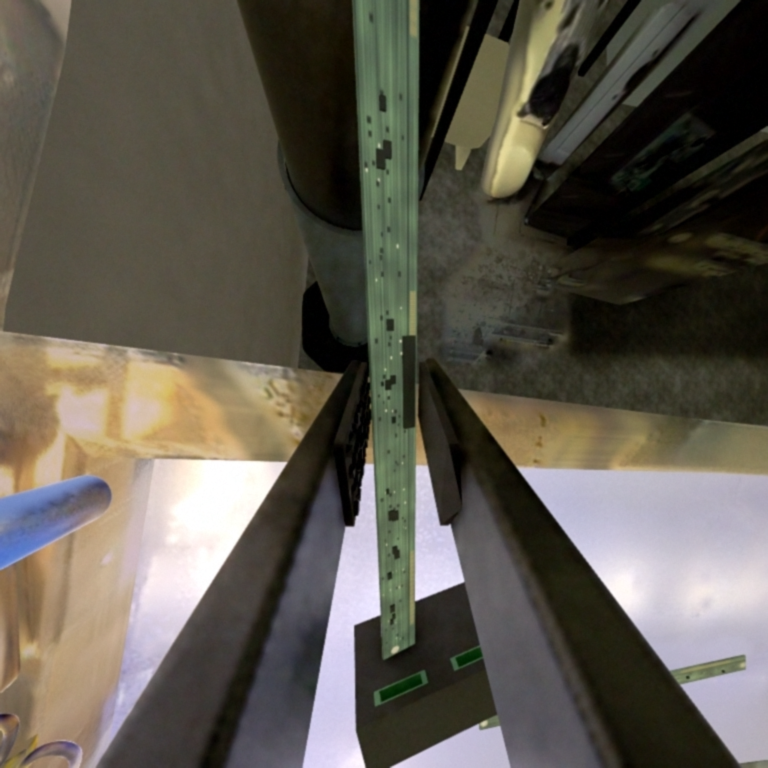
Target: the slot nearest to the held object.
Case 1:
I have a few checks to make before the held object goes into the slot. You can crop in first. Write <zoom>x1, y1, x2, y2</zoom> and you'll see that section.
<zoom>260, 530, 490, 760</zoom>
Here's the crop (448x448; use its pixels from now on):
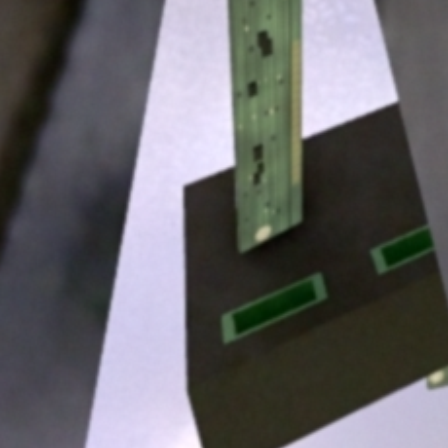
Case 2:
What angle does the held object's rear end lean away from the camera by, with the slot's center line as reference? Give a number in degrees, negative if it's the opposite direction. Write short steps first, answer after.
If it were straight, the held object would be seen about 40° from end-on
It's seen about 26° from end-on
Its rear end leans 40 - 26 = 14° nearer to the camera, so its leading end points further from the camera
Answer: -14
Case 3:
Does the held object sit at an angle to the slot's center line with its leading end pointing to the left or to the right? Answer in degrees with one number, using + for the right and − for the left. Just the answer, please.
-8
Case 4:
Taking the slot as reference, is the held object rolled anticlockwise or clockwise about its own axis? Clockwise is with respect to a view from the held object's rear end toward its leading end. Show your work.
Across its leading end, its midline runs from [239, 251] to [300, 219]
Matched to the slot, that would run from [237, 243] to [302, 226]
So it's rolled about 9° anticlockwise
Answer: Anticlockwise
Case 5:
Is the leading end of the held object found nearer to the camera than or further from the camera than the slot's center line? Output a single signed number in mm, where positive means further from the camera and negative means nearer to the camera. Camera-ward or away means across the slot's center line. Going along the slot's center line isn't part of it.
12.2
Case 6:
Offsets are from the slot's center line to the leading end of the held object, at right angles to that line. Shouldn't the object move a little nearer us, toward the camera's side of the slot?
Yes
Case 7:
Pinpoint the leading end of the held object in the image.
[270, 234]
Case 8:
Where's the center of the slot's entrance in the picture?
[274, 306]
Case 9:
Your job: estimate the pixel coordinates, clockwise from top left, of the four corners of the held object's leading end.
[238, 248], [299, 217], [301, 221], [239, 253]
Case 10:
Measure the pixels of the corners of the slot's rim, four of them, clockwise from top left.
[231, 314], [312, 278], [317, 299], [233, 336]
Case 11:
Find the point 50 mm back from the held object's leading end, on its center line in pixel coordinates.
[268, 107]
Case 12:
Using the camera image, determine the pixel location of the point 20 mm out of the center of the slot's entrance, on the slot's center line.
[256, 237]
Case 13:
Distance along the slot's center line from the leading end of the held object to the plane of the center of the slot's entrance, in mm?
3.9 mm
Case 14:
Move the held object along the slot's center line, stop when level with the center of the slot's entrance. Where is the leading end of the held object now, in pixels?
[273, 247]
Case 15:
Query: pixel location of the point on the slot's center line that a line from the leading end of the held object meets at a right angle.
[270, 293]
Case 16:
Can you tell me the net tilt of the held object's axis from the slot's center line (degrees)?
17°
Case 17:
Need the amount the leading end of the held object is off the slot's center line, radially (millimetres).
12.7 mm
